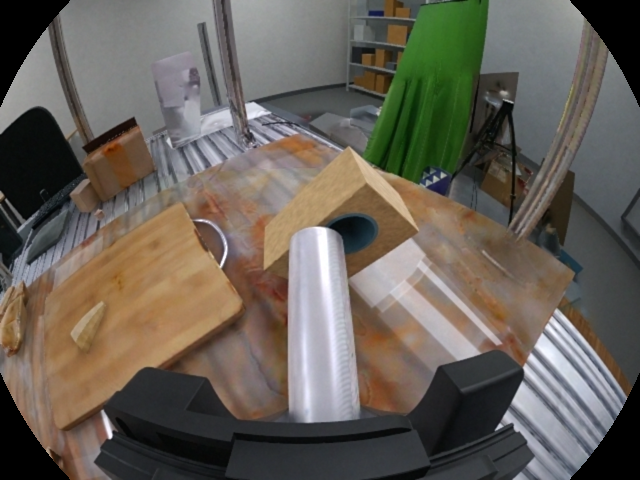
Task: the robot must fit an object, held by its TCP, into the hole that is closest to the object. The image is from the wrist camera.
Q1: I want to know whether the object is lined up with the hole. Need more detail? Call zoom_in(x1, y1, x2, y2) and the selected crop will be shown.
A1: zoom_in(160, 190, 440, 470)
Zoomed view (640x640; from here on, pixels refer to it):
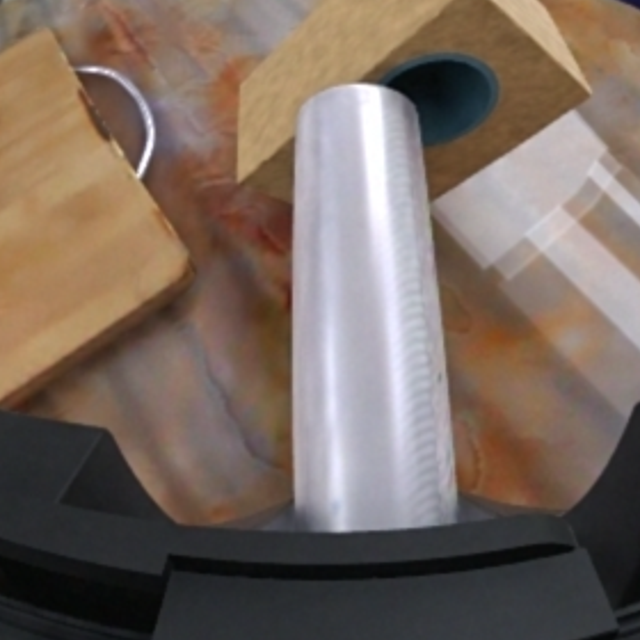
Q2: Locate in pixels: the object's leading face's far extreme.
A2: (367, 150)
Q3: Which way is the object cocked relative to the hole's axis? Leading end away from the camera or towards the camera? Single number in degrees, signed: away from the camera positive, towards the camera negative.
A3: -5
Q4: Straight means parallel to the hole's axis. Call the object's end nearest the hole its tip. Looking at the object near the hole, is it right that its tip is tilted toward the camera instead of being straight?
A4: Yes
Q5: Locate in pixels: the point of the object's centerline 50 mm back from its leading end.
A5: (363, 259)
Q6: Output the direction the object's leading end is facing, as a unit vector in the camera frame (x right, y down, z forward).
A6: [-0.05, -0.81, 0.58]
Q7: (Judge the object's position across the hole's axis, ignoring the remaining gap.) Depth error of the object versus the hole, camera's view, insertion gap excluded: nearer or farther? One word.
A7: nearer
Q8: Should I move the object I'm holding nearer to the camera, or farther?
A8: I should move it farther.
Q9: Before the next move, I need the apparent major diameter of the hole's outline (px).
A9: 119 px
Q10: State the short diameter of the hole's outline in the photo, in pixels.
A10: 78 px
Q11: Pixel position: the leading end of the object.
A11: (357, 119)
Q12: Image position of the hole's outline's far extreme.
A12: (438, 140)
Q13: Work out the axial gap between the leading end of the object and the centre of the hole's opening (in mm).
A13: 3.9 mm
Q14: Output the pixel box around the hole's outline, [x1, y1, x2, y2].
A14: [374, 60, 490, 142]
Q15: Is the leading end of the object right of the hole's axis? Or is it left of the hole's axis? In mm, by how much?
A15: Left, 26.8 mm
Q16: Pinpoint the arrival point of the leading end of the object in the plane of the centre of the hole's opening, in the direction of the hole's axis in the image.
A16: (355, 111)
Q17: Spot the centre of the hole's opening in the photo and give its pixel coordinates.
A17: (433, 104)
